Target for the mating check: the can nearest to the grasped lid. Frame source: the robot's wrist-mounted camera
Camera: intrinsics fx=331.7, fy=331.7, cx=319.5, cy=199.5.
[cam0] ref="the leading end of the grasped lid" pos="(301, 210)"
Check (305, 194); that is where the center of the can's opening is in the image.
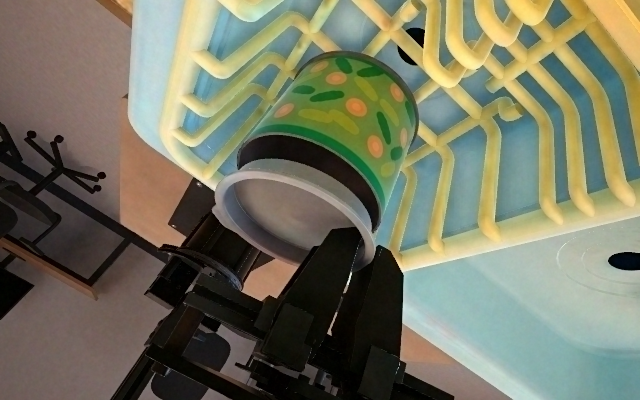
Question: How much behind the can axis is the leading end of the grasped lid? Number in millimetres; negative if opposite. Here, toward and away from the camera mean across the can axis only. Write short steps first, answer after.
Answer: Leading end at (301, 210), can at (305, 194)
Gap along the axis ≈ 5.3 mm
Pushed straight in, it lands at (306, 201)
Its miss has a component of 5.0 px away from the viewer
Scale that way ≈ 1.31 px/mm
Offset = 5.0 / 1.31 = 3.8 mm
So: 3.8
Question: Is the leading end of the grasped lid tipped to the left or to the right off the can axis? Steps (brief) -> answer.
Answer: Leading end at (301, 210)
10 mm back along its center line: (291, 230)
If it were straight, that would be at (290, 229)
The difference has a component of 1.8 px to the right
At about 2.56 px/mm, that's 1.8 / 2.56 = 0.7 mm
Its rear end leans asin(0.7 / 10) = 4° that way, so its leading end points to the left
So: left
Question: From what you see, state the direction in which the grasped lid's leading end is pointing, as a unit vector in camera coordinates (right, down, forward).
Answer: [0.33, -0.76, 0.56]
